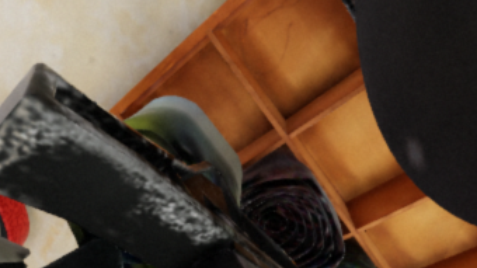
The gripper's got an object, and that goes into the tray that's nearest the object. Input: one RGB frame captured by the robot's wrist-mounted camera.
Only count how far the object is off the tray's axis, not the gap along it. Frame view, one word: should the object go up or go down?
up

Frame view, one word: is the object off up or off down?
down

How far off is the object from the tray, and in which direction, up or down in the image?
20.5 mm down

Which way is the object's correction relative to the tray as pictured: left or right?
Right

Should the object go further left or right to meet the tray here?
right

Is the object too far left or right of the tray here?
left
